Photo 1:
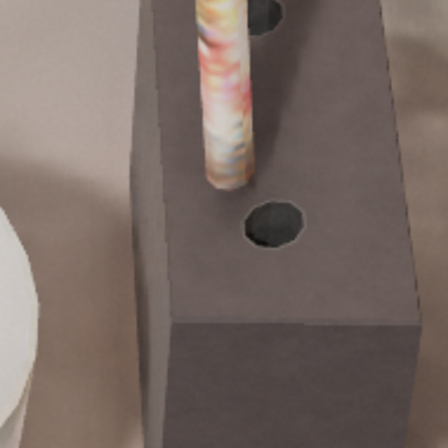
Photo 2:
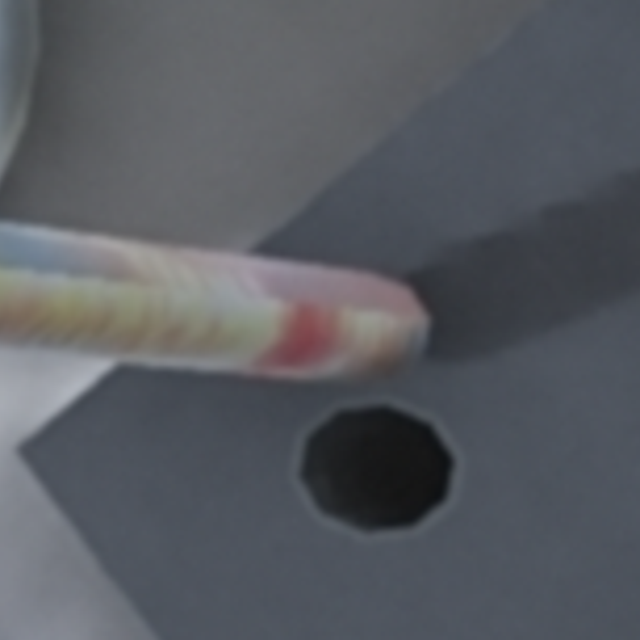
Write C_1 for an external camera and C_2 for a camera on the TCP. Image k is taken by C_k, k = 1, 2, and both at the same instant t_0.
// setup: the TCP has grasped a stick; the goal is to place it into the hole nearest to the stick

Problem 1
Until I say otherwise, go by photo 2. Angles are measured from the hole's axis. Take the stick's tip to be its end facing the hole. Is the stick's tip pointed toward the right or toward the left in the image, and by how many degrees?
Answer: Toward the right, 7°
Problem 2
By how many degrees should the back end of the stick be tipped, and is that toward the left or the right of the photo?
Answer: 7°, toward the right.
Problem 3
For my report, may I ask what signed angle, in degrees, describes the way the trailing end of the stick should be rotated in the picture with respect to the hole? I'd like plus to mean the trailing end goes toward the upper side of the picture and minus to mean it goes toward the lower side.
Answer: -2°
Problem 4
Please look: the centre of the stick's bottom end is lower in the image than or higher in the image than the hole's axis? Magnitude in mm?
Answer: Higher, 5.7 mm
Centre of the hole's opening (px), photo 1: (273, 224)
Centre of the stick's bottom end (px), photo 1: (230, 174)
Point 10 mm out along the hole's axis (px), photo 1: (281, 153)
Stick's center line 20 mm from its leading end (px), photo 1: (223, 40)
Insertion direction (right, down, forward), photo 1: [0.07, 0.74, 0.67]
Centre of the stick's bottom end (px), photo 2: (369, 328)
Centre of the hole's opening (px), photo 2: (376, 468)
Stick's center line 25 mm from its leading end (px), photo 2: (123, 301)
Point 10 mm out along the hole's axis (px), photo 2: (313, 471)
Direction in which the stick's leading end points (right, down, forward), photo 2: [0.53, 0.17, 0.83]
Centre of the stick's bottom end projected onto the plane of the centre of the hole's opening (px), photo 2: (386, 329)
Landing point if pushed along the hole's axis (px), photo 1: (228, 193)
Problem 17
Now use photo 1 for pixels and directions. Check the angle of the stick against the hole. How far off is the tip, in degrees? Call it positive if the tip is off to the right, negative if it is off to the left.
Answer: +5°
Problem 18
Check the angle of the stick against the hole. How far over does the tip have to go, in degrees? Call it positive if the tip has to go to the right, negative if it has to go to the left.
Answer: -5°
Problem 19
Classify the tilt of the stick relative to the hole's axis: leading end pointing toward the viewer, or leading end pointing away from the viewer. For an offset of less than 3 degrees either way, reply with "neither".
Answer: Away
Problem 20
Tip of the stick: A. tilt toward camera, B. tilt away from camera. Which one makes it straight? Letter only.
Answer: A
